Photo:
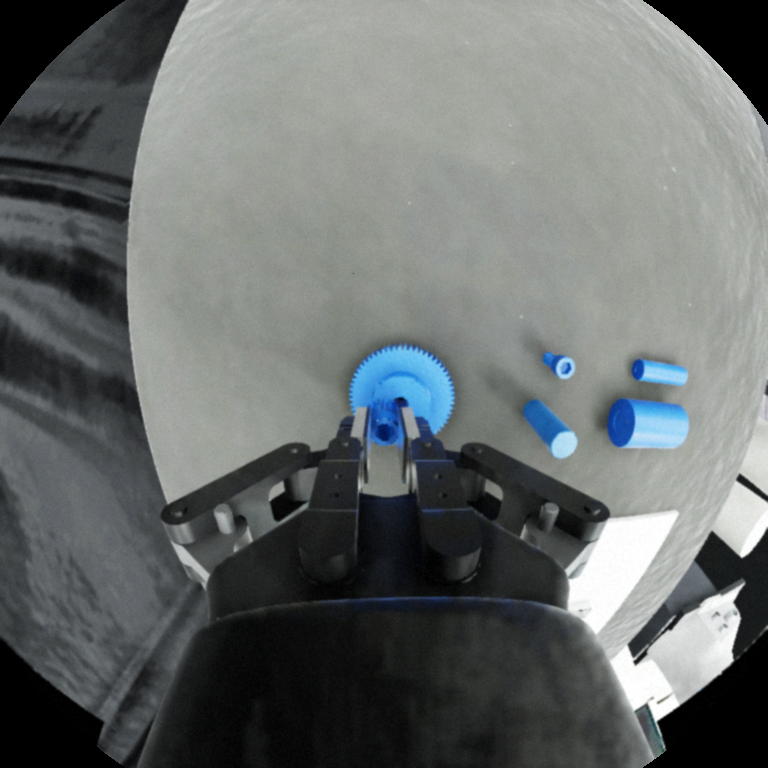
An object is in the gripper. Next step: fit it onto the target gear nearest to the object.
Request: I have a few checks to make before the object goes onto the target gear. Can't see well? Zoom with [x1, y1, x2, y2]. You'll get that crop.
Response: [270, 300, 450, 480]
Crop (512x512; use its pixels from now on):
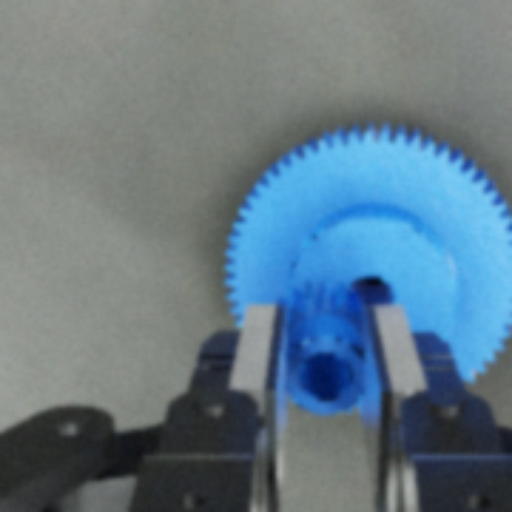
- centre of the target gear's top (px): [371, 298]
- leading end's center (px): [322, 331]
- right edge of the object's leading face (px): [377, 341]
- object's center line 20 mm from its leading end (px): [325, 376]
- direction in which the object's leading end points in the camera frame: [-0.03, -0.29, 0.96]
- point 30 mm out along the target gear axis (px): [361, 361]
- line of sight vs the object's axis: 23°
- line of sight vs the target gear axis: 20°
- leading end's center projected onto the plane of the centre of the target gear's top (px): [324, 326]
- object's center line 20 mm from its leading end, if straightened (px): [310, 375]
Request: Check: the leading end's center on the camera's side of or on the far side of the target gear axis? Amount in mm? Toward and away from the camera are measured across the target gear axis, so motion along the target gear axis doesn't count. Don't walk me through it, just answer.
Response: far side, 7.9 mm
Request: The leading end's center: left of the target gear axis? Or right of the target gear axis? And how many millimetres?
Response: left, 7.7 mm
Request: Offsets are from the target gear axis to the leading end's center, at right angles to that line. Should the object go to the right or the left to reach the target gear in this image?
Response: The right
